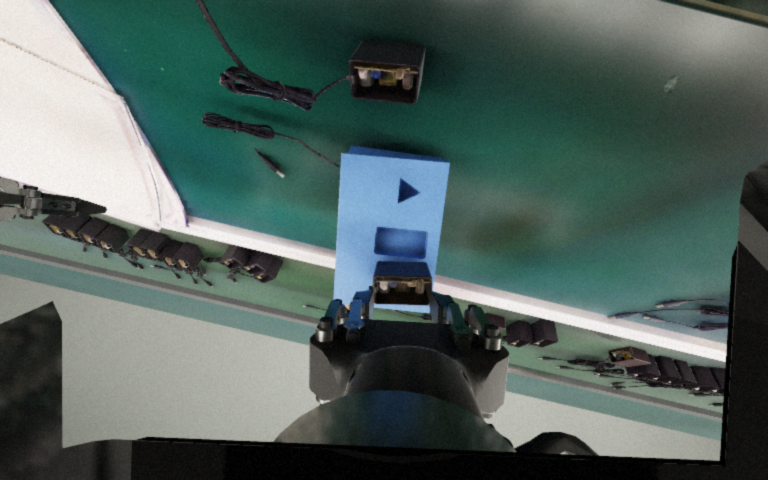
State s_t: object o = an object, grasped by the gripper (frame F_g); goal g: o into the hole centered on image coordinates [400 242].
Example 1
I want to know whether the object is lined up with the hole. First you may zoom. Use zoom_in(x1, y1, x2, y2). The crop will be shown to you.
zoom_in(330, 190, 470, 330)
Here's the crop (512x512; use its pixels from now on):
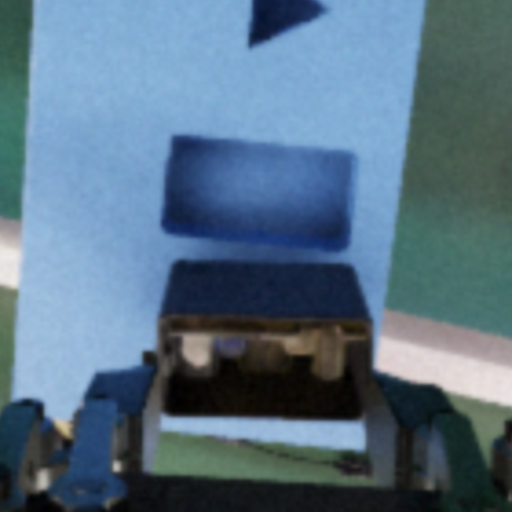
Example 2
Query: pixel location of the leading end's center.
(261, 306)
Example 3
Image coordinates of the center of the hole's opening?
(259, 193)
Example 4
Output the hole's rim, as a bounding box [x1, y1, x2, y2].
[160, 133, 361, 253]
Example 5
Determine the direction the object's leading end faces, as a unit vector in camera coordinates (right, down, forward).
[0.05, -0.23, 0.97]
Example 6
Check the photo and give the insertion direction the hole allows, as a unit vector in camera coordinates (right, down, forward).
[0.05, -0.20, 0.98]
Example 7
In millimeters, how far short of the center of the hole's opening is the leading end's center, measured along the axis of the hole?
Unclear when looking along the axis: probably 0 to 19 mm. A look from the side would settle it.
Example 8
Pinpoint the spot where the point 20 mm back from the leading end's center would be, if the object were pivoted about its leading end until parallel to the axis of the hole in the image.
(263, 332)
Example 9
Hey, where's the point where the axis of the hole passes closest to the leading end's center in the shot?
(259, 196)
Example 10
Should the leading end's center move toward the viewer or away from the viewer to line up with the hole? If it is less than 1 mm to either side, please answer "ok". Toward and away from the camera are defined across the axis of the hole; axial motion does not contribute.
toward
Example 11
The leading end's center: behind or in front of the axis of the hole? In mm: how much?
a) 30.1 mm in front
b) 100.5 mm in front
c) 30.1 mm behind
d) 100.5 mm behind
c
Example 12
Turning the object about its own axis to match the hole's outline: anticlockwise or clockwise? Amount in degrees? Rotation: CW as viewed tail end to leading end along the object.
clockwise, 5°
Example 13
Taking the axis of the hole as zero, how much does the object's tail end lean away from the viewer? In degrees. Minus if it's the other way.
+2
